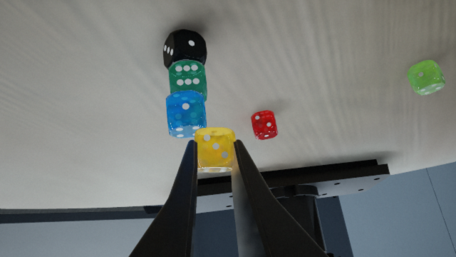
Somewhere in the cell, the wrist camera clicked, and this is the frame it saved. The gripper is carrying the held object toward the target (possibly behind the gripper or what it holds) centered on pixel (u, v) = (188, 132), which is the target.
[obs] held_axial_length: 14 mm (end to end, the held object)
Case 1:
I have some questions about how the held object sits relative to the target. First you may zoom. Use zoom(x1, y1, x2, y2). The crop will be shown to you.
zoom(150, 80, 300, 230)
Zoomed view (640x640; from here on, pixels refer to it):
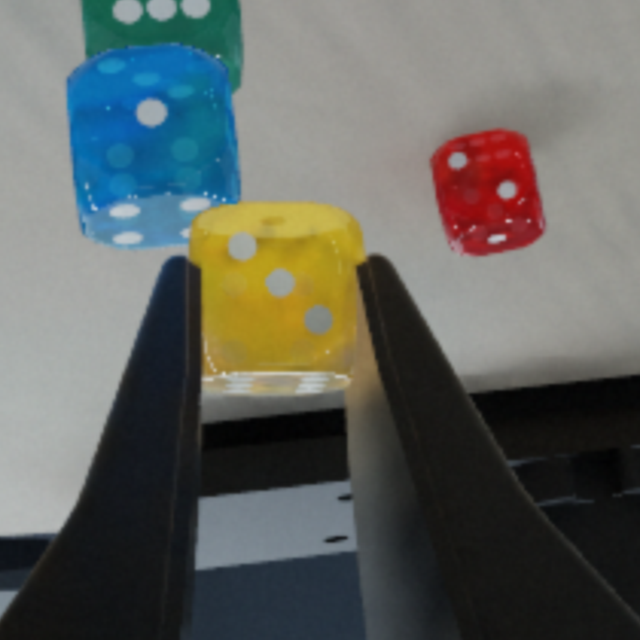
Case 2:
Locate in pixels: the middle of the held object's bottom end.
(272, 219)
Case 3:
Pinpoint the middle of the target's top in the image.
(161, 222)
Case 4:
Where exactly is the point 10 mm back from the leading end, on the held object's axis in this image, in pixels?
(274, 336)
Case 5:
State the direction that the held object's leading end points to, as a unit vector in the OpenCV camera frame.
[-0.02, -0.97, 0.26]
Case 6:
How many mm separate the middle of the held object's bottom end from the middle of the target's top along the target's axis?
2 mm
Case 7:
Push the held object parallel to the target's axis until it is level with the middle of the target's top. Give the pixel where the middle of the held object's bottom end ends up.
(269, 194)
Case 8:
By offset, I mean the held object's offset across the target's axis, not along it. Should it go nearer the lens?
No
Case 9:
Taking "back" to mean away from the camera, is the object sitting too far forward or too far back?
too far forward
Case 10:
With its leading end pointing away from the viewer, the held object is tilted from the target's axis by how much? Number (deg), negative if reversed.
-8
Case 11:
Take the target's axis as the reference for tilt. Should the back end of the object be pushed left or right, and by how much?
Right, 6°
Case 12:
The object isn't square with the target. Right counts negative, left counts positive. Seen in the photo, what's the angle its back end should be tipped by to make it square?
-6°
